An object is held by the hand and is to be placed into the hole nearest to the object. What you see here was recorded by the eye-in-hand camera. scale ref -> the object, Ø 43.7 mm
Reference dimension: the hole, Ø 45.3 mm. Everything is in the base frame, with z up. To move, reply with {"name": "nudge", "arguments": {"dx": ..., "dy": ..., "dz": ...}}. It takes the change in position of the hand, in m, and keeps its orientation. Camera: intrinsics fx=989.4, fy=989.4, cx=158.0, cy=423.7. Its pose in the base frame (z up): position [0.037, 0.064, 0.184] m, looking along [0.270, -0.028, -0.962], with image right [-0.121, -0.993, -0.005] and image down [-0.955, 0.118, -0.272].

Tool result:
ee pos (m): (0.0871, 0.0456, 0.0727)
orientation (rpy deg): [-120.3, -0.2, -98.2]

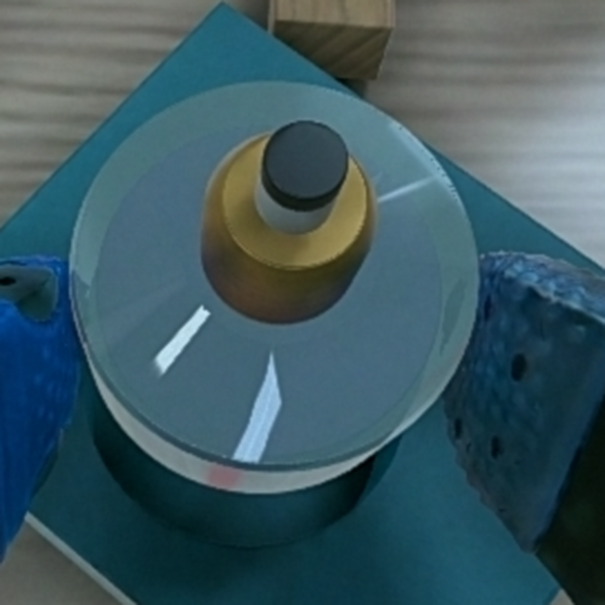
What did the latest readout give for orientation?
[-120.3, -0.2, -98.2]
